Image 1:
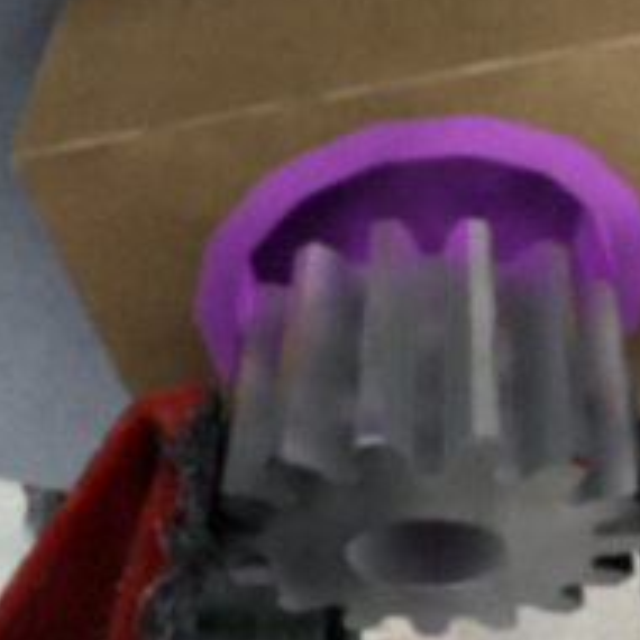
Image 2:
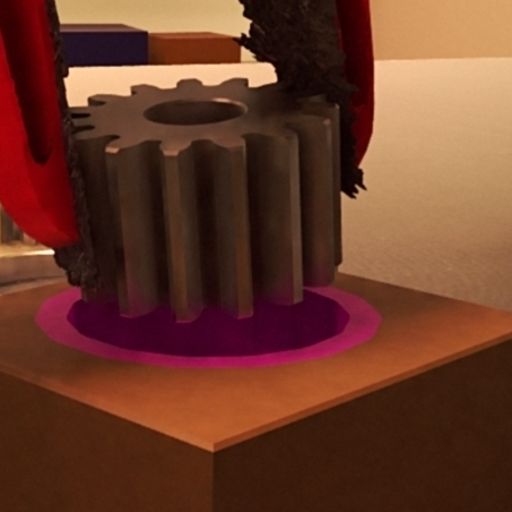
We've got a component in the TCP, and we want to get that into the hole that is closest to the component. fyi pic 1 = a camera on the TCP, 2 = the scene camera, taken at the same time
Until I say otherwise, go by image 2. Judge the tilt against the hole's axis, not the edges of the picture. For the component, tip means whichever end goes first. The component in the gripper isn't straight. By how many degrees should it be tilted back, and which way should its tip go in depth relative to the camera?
7°, tip toward the camera

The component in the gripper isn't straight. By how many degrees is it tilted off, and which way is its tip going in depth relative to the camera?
7°, tip away from the camera

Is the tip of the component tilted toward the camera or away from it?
away

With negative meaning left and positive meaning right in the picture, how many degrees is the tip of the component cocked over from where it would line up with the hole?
4°

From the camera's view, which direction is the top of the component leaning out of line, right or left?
Left

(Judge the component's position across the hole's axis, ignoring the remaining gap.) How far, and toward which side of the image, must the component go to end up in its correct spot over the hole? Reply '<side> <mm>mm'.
right 1mm

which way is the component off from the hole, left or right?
left

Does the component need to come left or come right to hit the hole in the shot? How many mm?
Right, 1 mm
